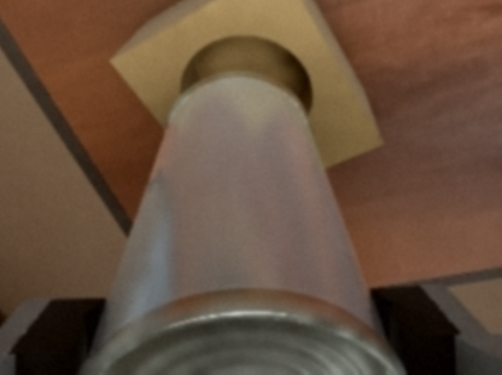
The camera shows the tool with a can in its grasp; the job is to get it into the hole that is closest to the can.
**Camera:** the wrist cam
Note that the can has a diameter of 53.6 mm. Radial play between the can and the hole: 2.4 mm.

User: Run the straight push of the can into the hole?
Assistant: Not yet. Tilt the can's back end 6° left and 8° away from the camera, pivoting on its leading end. Then push it straight in.
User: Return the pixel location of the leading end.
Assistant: (238, 138)
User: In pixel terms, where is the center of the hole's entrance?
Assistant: (245, 96)
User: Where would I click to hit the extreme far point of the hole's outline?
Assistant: (236, 149)
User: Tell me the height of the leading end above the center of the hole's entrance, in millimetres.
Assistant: 29.6 mm
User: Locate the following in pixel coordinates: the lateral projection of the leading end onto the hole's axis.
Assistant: (238, 138)
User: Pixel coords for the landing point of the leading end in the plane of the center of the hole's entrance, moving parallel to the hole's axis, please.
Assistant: (246, 96)
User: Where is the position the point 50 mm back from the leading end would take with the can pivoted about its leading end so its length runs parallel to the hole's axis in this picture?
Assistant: (215, 261)
